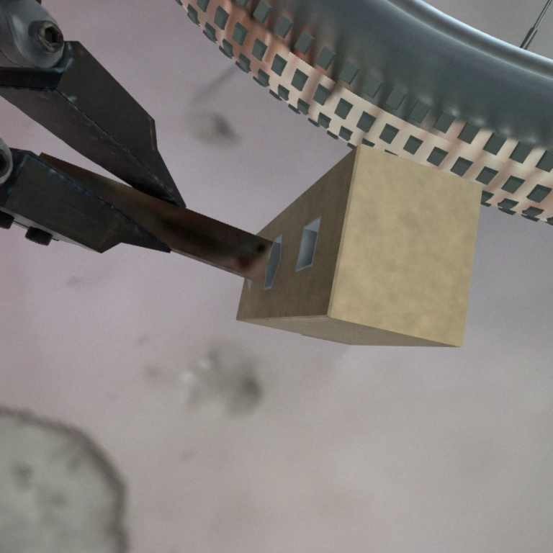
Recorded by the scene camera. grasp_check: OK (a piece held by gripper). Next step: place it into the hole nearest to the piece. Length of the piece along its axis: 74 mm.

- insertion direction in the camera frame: [0.94, 0.23, 0.24]
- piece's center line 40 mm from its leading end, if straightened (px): [142, 231]
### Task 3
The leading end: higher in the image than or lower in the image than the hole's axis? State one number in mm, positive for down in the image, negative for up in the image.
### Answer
+0.5
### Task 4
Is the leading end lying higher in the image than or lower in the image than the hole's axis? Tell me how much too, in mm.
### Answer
lower, 0.5 mm
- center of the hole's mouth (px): [272, 262]
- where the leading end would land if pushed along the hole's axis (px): [272, 264]
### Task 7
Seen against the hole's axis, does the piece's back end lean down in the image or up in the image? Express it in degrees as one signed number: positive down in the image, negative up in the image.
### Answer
-4
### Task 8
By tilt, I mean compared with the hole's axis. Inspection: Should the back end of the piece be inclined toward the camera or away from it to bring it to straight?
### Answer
The back end should be inclined 3° toward the camera.
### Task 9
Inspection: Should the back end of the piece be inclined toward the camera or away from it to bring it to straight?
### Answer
The back end should be inclined 3° toward the camera.
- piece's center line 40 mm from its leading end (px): [145, 222]
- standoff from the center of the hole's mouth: 2.6 mm
